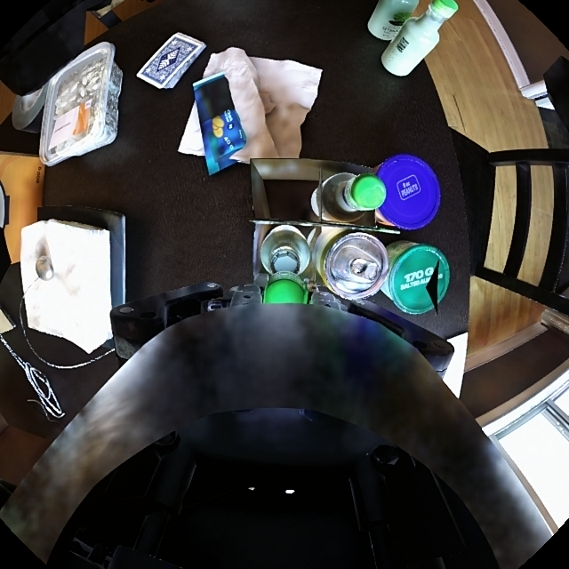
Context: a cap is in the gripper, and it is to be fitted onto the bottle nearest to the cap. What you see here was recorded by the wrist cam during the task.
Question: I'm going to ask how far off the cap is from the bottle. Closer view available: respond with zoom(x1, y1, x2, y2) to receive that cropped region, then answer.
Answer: zoom(220, 210, 340, 330)
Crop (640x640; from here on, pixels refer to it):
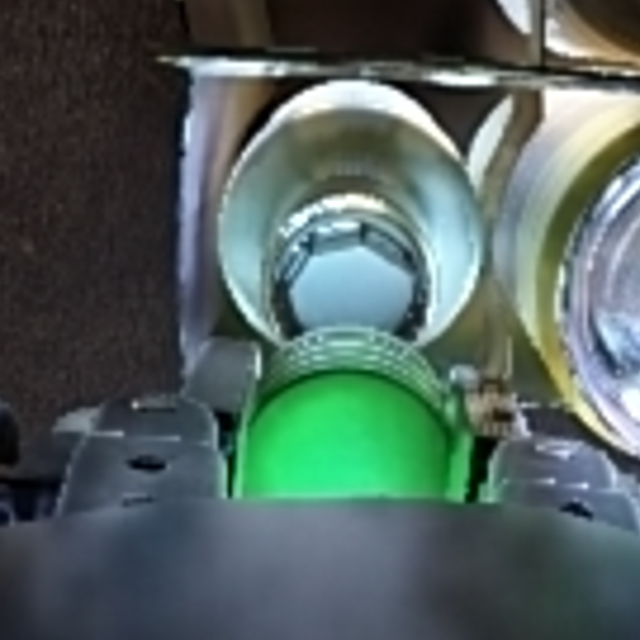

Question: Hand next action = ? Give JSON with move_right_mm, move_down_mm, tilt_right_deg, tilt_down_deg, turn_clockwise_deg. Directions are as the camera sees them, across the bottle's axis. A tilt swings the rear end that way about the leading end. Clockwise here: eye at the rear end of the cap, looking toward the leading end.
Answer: {"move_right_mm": 0.5, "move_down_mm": -12.8, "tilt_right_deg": 0, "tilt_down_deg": -3, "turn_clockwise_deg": 0}
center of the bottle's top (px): (351, 313)
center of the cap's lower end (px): (347, 421)
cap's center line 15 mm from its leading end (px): (345, 464)
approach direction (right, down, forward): [0.01, -0.27, 0.96]
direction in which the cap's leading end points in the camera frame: [0.01, -0.32, 0.95]

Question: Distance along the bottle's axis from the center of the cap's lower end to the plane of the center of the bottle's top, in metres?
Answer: Unclear from nearly end-on: probably 0.0000 to 0.0150 m. A look from the side would settle it.
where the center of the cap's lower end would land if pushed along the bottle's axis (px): (347, 408)
